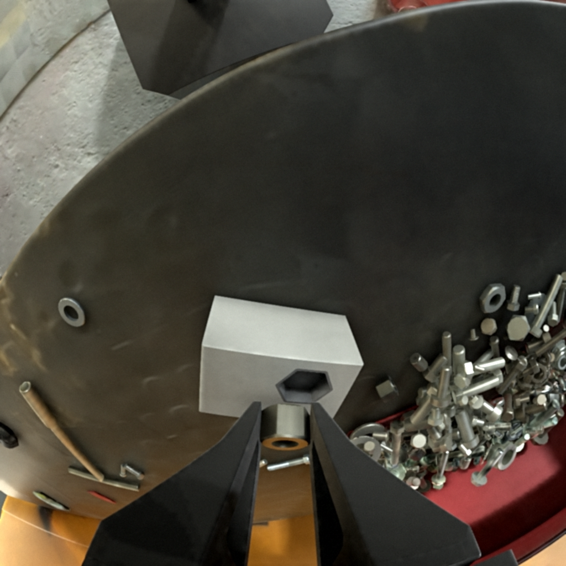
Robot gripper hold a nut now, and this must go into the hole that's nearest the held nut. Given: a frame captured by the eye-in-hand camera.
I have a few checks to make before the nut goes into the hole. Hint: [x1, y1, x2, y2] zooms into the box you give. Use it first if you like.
[240, 320, 400, 480]
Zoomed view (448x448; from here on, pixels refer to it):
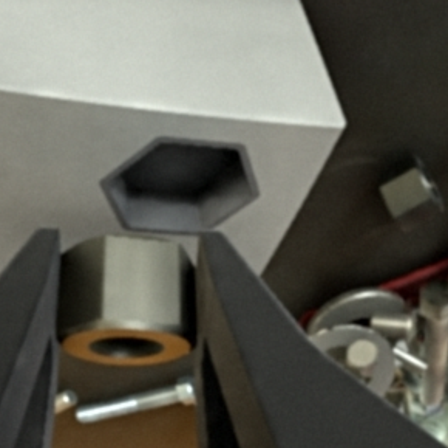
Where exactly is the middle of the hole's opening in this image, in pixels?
(181, 190)
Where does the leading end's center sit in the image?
(128, 258)
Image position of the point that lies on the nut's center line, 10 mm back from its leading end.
(126, 325)
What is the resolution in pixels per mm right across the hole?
7.1
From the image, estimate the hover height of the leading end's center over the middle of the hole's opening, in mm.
8
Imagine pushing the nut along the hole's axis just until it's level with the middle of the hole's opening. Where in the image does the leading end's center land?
(124, 212)
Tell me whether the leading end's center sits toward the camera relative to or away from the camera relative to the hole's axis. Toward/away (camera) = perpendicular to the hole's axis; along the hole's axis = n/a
Away
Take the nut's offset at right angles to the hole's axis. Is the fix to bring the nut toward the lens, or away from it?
Toward the lens, 4 mm.
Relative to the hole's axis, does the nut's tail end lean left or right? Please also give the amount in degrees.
5° left
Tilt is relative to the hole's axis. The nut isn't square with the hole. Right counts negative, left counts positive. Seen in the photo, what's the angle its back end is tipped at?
5°
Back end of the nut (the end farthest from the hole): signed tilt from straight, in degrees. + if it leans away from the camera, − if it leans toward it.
11°
